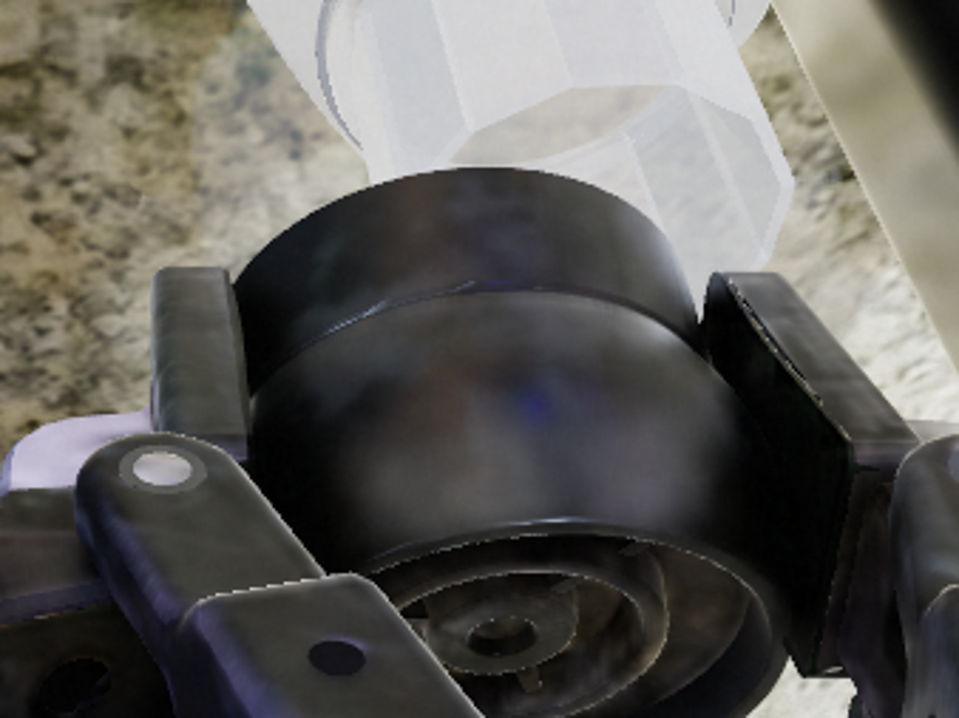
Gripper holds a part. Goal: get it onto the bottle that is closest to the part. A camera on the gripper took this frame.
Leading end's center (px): (448, 337)
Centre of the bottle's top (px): (588, 230)
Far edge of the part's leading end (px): (493, 470)
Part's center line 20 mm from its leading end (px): (477, 501)
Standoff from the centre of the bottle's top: 10 mm
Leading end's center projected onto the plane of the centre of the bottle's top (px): (431, 266)
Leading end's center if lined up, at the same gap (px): (612, 301)
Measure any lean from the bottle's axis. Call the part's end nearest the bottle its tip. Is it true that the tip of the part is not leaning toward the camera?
No
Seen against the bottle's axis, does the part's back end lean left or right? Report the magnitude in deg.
2° left
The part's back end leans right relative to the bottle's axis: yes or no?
No
